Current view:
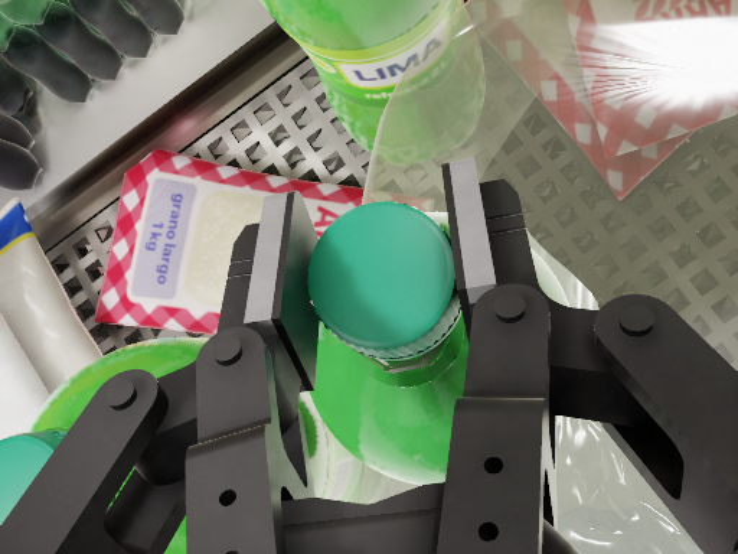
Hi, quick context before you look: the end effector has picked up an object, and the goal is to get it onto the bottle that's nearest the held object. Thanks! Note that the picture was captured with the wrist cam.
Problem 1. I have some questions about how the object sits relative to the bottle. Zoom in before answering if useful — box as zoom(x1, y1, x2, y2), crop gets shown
zoom(300, 190, 530, 420)
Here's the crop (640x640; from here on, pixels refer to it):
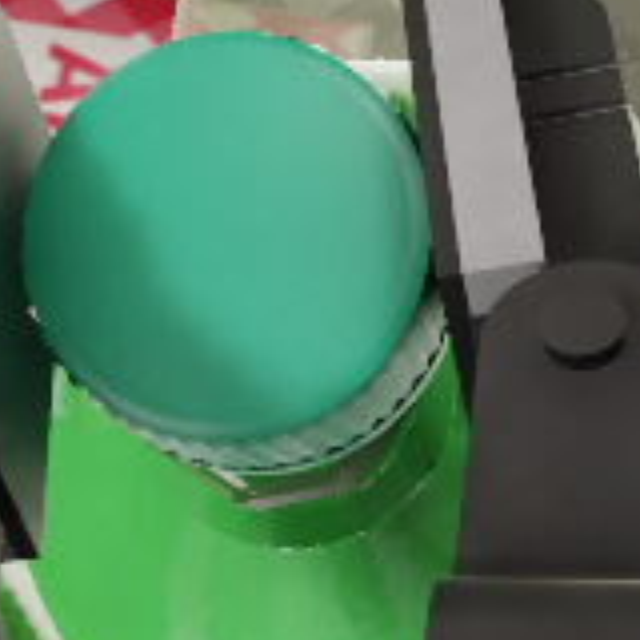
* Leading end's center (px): (260,272)
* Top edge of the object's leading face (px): (260,78)
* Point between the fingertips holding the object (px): (220,108)
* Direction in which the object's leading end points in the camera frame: [0.20, 0.20, 0.96]
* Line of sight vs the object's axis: 15 degrees
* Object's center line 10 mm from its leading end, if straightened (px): (237,252)
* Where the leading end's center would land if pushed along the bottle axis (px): (320,323)
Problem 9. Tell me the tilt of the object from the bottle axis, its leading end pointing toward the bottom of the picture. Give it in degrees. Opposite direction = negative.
2
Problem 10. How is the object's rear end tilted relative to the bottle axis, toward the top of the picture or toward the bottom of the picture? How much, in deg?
2 degrees up
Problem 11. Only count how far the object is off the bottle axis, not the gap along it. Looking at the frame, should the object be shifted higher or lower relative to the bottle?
Lower
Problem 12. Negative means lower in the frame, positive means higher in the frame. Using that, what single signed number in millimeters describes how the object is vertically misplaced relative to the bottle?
+3.5 mm
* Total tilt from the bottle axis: 2 degrees
